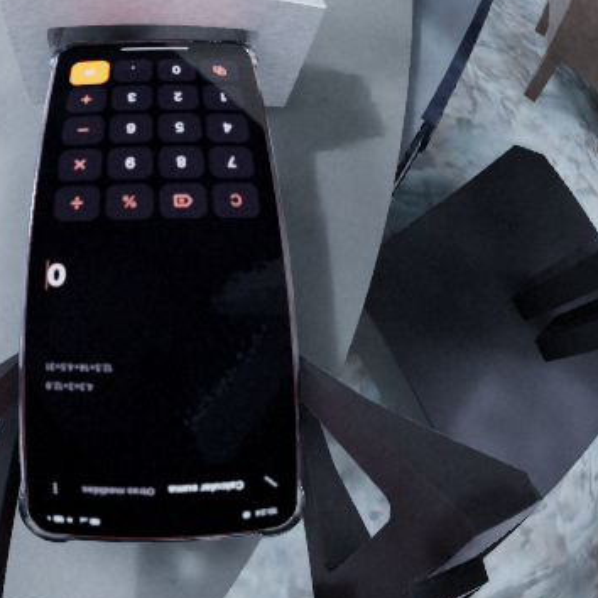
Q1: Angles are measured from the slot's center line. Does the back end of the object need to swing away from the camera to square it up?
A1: No

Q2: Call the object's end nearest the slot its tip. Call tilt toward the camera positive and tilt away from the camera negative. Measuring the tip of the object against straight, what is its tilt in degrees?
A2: +4°

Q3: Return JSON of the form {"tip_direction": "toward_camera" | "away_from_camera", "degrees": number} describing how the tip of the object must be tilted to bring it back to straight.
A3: {"tip_direction": "away_from_camera", "degrees": 4}

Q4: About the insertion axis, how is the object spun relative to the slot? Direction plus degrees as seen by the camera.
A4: CCW 3°

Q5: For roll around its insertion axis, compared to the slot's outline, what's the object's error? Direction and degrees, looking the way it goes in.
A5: Counterclockwise 3°

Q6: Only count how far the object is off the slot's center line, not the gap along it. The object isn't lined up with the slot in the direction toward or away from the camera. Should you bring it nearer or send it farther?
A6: Nearer
